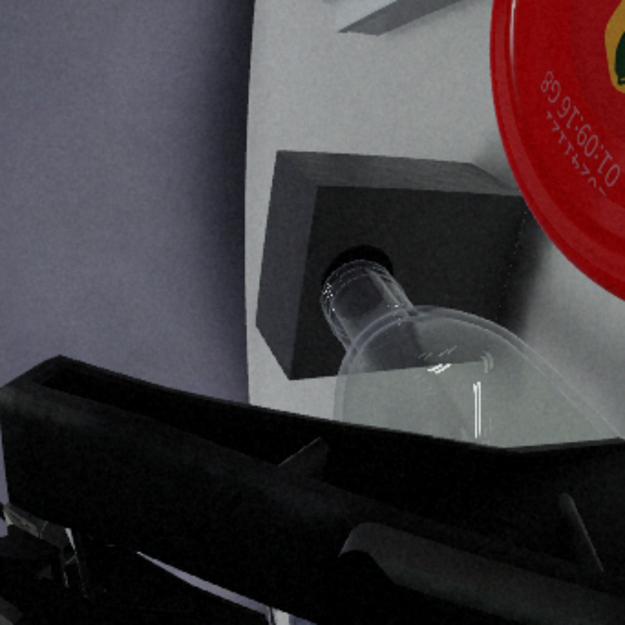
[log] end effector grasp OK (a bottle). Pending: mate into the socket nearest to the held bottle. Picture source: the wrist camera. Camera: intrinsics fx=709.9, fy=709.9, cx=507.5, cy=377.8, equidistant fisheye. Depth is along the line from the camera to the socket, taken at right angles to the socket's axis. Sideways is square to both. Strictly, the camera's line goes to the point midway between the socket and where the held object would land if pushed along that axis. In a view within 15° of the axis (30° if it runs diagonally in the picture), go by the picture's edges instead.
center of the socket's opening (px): [358, 281]
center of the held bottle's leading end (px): [356, 293]
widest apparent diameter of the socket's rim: 79 px
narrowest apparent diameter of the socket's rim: 63 px
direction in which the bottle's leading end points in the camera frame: [-0.45, -0.51, 0.73]
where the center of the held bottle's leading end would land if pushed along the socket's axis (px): [350, 287]
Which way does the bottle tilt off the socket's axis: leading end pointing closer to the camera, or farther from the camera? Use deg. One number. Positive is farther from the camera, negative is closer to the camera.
6
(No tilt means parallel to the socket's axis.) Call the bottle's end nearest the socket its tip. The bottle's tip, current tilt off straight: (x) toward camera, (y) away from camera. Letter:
y
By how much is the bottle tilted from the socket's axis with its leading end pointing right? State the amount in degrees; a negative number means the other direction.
4
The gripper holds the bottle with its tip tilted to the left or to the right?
The tip is tilted to the right.
